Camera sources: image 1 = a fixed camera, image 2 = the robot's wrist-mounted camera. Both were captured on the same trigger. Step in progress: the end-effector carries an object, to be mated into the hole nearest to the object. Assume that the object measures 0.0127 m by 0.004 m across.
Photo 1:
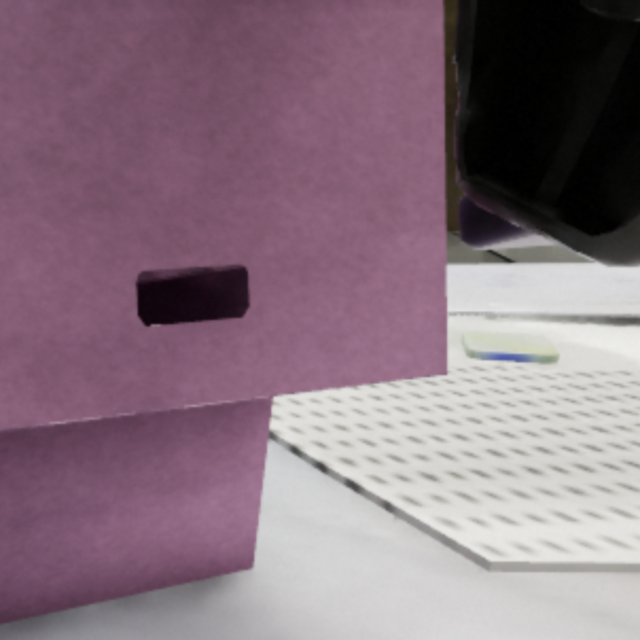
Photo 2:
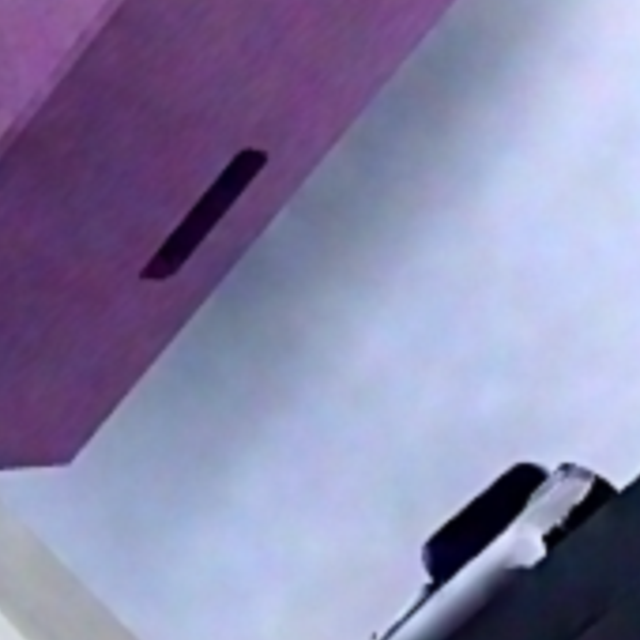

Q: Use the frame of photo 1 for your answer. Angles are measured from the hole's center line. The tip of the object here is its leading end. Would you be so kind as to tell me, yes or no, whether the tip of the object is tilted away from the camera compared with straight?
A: Yes
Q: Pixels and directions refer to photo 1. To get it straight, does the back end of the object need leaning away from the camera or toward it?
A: Away from the camera
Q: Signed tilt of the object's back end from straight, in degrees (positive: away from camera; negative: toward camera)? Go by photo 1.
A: -7°
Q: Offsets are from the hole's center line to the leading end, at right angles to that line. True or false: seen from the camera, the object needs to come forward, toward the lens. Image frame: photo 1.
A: True
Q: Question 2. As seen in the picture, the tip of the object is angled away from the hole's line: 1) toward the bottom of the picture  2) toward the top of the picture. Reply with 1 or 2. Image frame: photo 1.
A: 1
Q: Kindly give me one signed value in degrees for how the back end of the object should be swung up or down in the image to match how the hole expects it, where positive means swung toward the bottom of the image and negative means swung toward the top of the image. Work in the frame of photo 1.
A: +7°
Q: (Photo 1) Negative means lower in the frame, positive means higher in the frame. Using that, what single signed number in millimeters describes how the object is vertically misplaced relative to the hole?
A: +2.2 mm
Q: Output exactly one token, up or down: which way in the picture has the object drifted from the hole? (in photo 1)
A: up
